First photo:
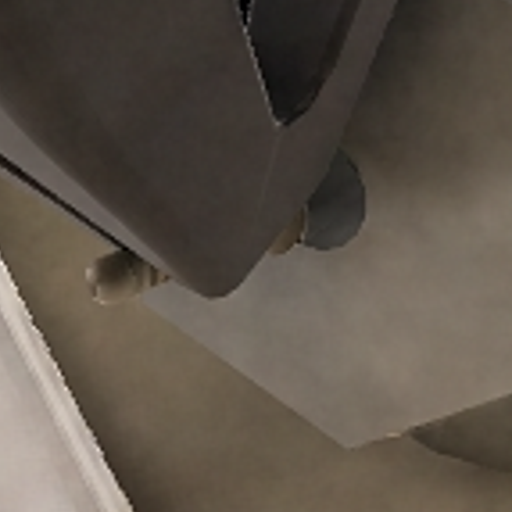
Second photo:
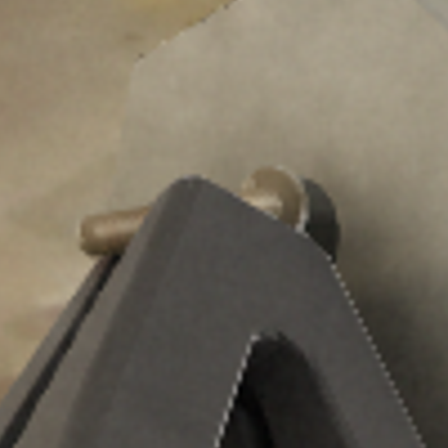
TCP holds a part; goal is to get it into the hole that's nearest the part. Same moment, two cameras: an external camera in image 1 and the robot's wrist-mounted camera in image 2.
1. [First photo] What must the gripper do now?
Swing the part's rear end 6 degrees down in the image and 12 degrees farther from the camera, pivoting on its leading end. Move the part 2.9 mm closer to the camera. Then push it straight in.
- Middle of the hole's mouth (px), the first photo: (308, 191)
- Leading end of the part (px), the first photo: (279, 213)
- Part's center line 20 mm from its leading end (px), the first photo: (137, 268)
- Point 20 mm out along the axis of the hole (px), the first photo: (153, 294)
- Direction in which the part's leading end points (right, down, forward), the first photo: [0.51, -0.40, 0.76]
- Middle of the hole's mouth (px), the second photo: (290, 240)
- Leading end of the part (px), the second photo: (283, 203)
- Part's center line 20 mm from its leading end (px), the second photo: (122, 231)
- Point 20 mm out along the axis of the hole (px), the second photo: (114, 213)
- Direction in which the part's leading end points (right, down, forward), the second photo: [0.60, -0.08, 0.79]
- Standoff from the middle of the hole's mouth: 1.3 mm
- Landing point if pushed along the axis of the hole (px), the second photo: (294, 205)
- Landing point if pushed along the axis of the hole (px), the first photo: (287, 208)
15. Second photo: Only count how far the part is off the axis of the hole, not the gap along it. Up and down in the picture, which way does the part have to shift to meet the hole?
Down
